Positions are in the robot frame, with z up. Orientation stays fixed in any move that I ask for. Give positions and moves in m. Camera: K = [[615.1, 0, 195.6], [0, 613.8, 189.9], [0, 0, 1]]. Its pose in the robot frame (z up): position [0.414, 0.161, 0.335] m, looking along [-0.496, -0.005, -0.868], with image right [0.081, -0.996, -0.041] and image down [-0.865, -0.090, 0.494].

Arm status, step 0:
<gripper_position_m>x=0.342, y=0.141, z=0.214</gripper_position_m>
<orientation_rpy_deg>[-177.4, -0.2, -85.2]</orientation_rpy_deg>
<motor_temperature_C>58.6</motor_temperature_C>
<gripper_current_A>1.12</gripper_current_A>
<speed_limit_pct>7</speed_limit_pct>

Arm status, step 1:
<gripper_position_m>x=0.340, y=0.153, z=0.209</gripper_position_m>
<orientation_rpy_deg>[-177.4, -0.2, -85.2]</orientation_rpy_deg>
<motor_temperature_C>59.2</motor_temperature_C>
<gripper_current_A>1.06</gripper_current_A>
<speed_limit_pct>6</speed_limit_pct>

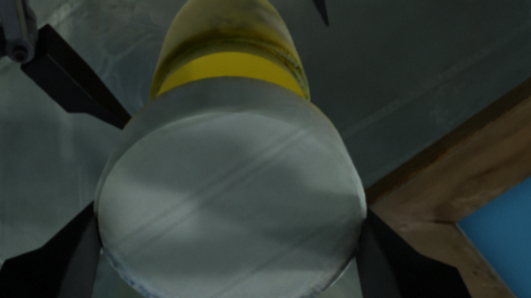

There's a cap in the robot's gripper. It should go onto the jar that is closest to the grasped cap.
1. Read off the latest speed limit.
6%

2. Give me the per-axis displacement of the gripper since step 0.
x=-0.002, y=0.012, z=-0.005

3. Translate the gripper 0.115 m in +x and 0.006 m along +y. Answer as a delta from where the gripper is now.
x=0.115, y=0.006, z=0.000

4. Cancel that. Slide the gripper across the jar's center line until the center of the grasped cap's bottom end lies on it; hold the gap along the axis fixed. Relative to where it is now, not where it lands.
x=-0.012, y=-0.002, z=0.000
